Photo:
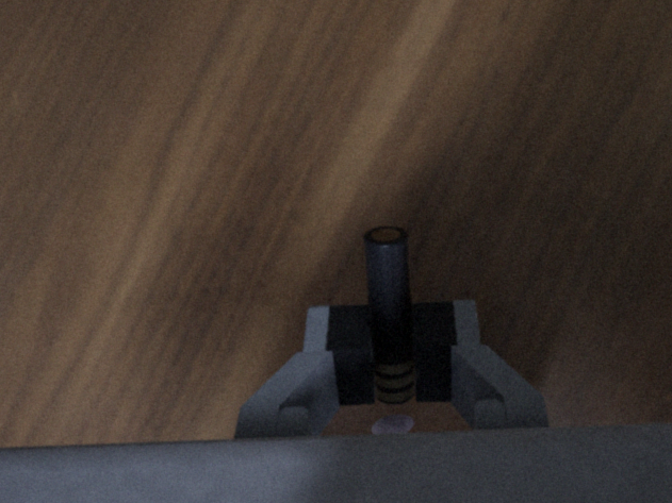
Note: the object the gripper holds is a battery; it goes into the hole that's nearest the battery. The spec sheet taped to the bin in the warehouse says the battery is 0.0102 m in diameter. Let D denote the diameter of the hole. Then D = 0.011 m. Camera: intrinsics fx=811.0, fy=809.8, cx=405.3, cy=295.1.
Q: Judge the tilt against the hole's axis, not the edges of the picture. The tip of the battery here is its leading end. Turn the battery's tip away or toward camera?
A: toward
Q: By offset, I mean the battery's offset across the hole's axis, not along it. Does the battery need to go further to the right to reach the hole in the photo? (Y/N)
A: N
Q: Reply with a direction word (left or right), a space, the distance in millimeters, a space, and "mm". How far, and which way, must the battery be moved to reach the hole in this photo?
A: left 2.2 mm
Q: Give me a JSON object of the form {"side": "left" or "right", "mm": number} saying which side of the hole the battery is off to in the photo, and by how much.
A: {"side": "right", "mm": 2.2}
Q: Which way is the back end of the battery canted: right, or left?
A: It's canted right.
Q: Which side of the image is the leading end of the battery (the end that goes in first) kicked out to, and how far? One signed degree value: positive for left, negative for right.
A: 7°
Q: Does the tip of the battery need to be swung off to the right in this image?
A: Yes.
